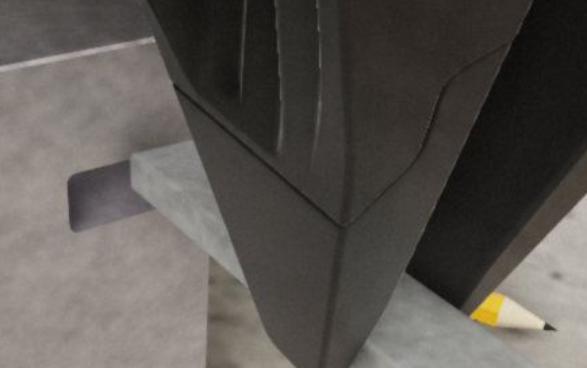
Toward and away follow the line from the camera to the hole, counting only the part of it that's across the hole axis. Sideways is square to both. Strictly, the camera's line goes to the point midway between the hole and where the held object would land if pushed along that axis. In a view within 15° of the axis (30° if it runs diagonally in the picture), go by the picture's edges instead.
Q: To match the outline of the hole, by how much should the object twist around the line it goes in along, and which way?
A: Anticlockwise, 2°.
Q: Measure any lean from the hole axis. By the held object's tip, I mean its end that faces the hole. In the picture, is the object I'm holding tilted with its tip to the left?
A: Yes
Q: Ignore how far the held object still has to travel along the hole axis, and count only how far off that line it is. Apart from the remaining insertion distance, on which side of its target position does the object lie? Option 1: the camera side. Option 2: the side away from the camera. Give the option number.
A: 1
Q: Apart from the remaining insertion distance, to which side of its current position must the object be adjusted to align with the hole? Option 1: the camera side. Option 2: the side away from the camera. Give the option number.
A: 2
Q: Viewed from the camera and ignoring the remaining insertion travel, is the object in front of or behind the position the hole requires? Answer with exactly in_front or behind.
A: in_front
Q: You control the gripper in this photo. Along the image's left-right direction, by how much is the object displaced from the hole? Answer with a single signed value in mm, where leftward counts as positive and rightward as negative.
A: -7.9 mm
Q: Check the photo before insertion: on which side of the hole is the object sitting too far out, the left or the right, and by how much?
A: The right, 7.9 mm
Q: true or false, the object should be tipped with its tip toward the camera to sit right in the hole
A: true
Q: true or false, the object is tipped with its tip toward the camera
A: false
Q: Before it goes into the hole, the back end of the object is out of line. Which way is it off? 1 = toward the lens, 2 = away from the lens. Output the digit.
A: 1
